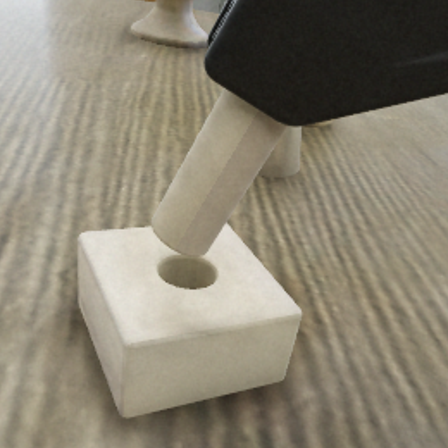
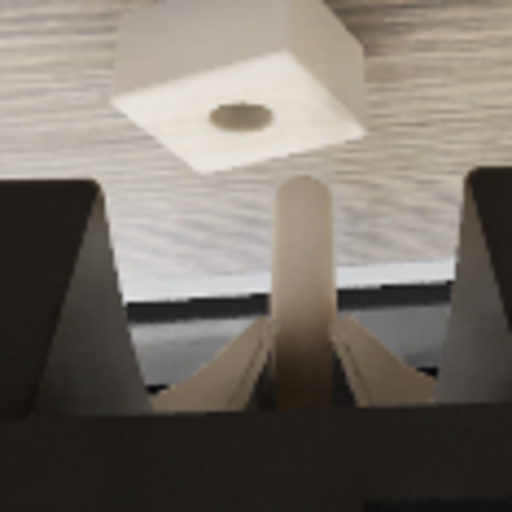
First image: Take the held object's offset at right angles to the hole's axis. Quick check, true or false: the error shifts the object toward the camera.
True
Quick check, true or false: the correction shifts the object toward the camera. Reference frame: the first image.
False
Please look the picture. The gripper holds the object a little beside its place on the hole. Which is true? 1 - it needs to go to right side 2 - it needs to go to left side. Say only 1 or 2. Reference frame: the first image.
1
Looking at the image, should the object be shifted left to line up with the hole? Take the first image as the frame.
No
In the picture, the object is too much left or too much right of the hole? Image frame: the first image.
Too much left
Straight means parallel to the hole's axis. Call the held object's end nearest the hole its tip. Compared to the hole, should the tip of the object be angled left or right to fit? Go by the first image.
Right.
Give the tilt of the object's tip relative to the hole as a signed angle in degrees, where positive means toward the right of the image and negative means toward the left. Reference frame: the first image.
-21.5°
